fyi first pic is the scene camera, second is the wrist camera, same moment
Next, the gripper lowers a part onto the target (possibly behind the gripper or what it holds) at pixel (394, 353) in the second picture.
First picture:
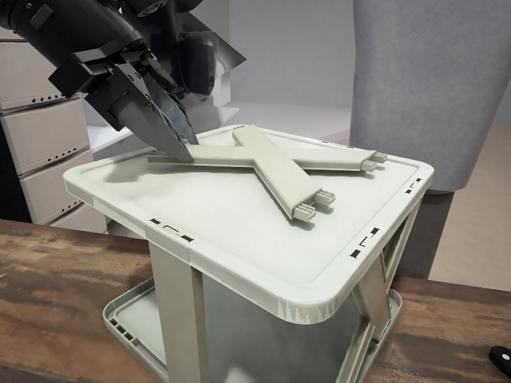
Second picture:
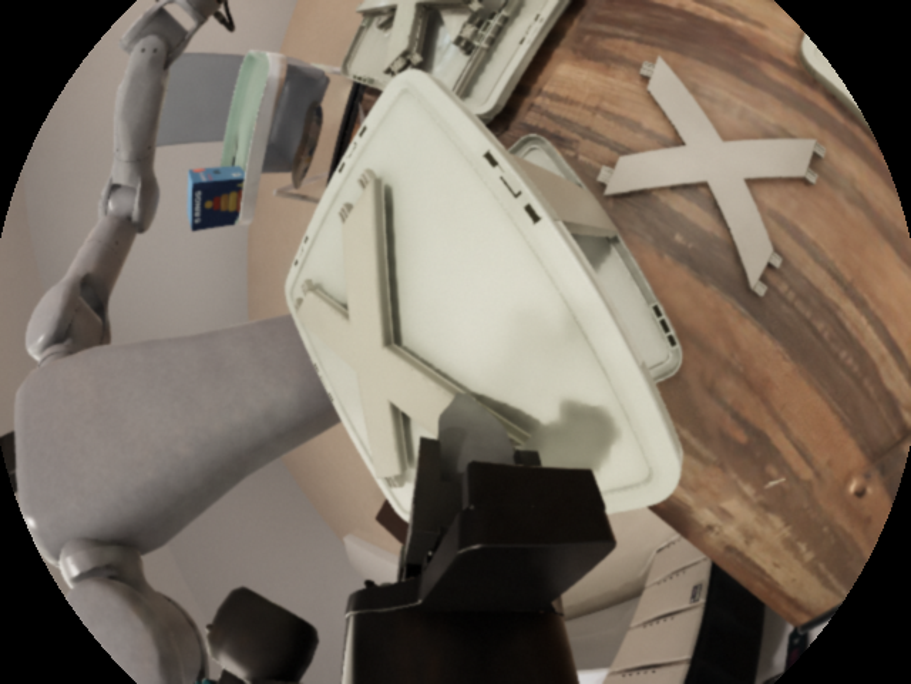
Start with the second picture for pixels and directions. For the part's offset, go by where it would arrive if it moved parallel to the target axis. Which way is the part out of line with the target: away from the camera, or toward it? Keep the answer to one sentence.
It is out of line away from the camera.
